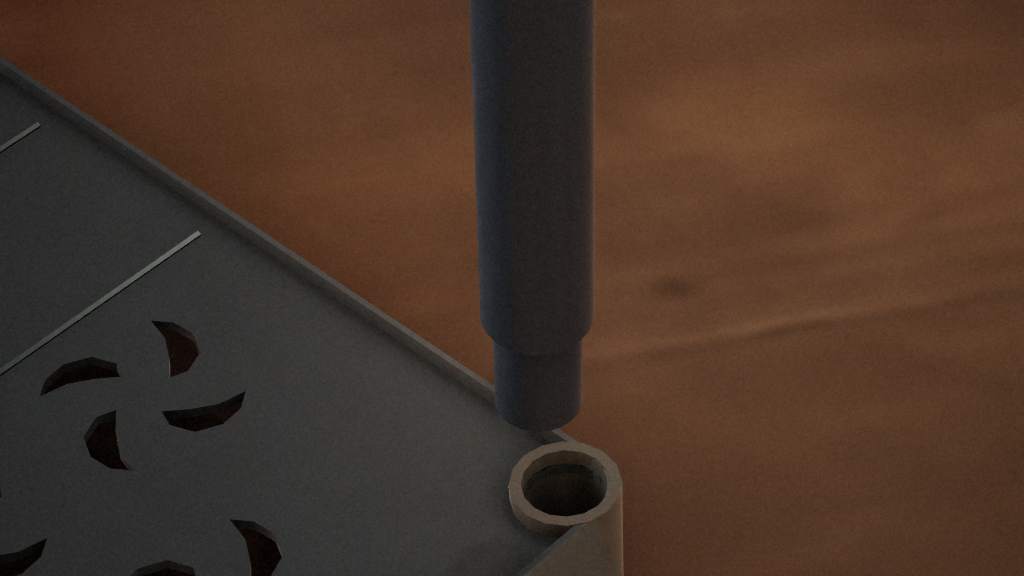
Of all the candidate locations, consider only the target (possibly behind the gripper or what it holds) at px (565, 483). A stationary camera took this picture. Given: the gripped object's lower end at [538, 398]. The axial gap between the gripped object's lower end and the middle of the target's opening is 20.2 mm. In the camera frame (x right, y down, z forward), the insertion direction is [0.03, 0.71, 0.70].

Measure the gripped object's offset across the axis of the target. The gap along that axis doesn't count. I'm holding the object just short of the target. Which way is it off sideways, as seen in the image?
Left.

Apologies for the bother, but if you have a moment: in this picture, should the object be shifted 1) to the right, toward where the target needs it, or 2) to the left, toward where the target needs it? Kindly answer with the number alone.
1

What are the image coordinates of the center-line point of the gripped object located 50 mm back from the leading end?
[534, 146]

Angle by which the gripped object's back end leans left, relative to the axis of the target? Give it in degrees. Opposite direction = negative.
-1

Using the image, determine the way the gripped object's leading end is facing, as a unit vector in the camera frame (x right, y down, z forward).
[0.02, 0.69, 0.73]

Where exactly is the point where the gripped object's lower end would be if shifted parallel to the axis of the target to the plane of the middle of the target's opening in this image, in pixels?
[542, 493]

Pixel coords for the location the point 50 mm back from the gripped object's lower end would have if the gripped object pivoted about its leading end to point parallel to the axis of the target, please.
[528, 137]

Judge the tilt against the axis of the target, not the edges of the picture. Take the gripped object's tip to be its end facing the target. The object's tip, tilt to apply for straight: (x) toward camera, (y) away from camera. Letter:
x

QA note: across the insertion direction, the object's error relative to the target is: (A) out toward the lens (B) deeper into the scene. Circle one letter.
A

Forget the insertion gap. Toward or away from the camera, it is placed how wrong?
Too much toward the camera

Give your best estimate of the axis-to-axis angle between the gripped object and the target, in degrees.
2°
